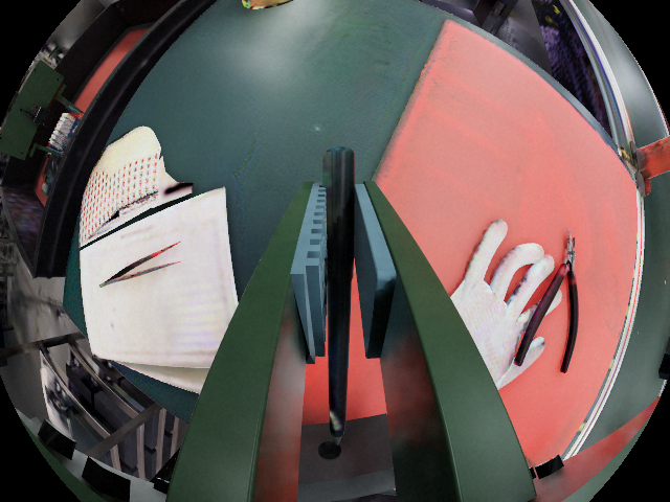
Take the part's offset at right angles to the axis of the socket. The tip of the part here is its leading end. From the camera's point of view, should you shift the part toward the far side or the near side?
The near side
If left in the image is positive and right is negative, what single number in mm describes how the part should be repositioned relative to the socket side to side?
+4.2 mm
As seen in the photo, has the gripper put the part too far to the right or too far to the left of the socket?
It has put it too far to the right.
